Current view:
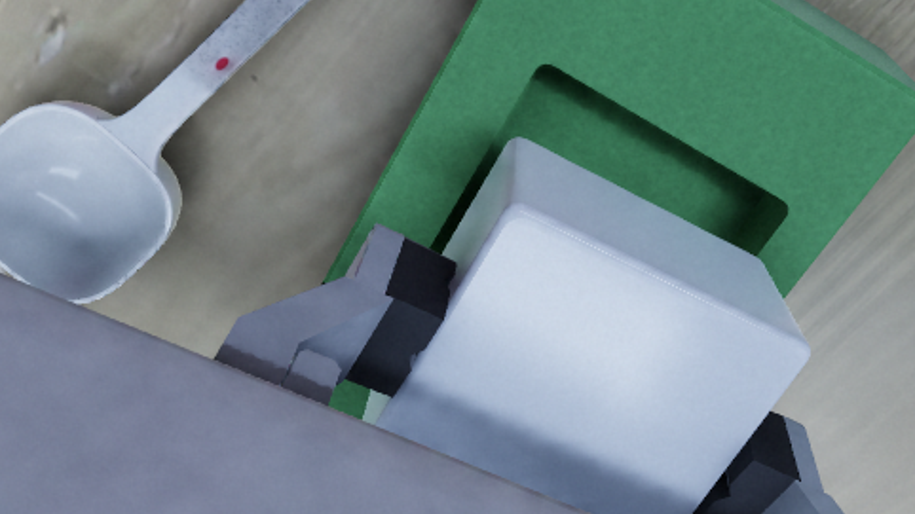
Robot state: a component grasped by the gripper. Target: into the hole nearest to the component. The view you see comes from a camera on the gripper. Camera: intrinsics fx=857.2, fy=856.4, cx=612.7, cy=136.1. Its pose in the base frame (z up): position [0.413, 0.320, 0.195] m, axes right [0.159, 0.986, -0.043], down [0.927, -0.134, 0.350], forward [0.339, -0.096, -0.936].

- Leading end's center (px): (571, 315)
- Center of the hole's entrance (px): (595, 246)
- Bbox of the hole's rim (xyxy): [407, 58, 794, 408]
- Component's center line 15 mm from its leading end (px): (575, 361)
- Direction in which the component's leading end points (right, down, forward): [-0.10, -0.35, 0.93]
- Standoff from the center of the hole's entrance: 12.4 mm
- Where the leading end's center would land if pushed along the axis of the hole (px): (576, 282)
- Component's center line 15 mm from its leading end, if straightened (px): (563, 361)
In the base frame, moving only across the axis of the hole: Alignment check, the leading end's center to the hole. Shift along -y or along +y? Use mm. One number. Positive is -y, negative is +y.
-5.2
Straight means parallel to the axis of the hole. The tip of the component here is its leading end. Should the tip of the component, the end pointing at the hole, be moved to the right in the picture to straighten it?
Yes
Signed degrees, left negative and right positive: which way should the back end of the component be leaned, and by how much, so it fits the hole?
-8°
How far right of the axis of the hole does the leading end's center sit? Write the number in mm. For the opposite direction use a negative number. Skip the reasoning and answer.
-2.7
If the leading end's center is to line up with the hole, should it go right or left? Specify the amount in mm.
2.7 mm right
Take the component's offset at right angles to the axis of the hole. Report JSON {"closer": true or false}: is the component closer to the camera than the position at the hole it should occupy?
{"closer": false}
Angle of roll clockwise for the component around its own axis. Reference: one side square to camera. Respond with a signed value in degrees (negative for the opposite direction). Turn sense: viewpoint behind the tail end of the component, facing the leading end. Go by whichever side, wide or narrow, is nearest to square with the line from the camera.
35
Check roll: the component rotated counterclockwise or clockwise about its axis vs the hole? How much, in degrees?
0°
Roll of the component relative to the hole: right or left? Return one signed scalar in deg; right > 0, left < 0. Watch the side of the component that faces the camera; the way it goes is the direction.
0
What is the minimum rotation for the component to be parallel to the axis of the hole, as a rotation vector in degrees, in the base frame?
[8, -1, 0]
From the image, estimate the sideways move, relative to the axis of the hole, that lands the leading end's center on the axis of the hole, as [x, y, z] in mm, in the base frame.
[-7.6, 5.2, 0.0]
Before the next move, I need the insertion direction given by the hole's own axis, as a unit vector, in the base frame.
[0.00, 0.00, -1.00]
